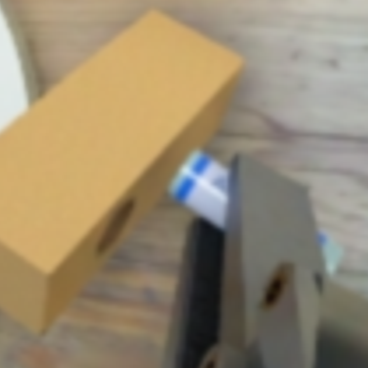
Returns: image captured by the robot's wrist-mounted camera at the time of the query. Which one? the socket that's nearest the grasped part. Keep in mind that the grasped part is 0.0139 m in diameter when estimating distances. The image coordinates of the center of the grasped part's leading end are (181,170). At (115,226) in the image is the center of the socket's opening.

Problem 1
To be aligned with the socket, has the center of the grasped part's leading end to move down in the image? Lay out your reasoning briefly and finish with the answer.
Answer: Leading end at (181,170), socket at (115,226)
Gap along the axis ≈ 6.8 mm
Pushed straight in, it lands at (160,157)
Its miss has a component of 82.4 px up in the image
Scale that way ≈ 3.73 px/mm
Offset = 82.4 / 3.73 = 22.1 mm
Answer: yes

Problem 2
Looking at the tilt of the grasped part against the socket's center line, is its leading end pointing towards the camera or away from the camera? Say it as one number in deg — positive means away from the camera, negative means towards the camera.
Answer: -6
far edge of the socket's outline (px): (122,228)
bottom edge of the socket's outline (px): (99,253)
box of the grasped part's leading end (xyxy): [166, 149, 196, 192]
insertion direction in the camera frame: [-0.85, -0.50, 0.18]
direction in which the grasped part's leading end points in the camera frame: [-0.83, -0.55, 0.08]
